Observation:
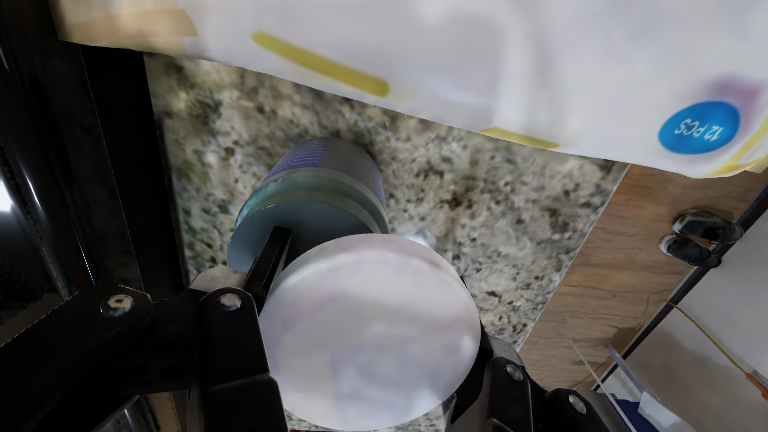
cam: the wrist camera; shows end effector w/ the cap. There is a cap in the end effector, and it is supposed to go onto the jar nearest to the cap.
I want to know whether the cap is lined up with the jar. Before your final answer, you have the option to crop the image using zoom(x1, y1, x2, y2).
zoom(100, 12, 520, 432)
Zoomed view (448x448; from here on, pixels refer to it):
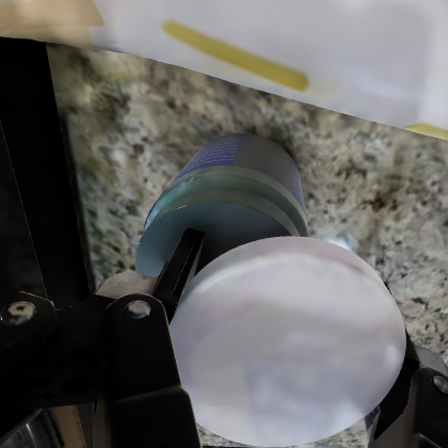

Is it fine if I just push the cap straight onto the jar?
Not yet. Swing the cap's rear end 10° away from the camera, pivoting on its leading end. Move the cap 23.2 mm left and 1.6 mm towards the camera. Then push it straight on.
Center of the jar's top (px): [221, 275]
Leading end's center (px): [286, 335]
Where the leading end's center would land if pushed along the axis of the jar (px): [285, 285]
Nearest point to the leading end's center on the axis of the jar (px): [208, 324]
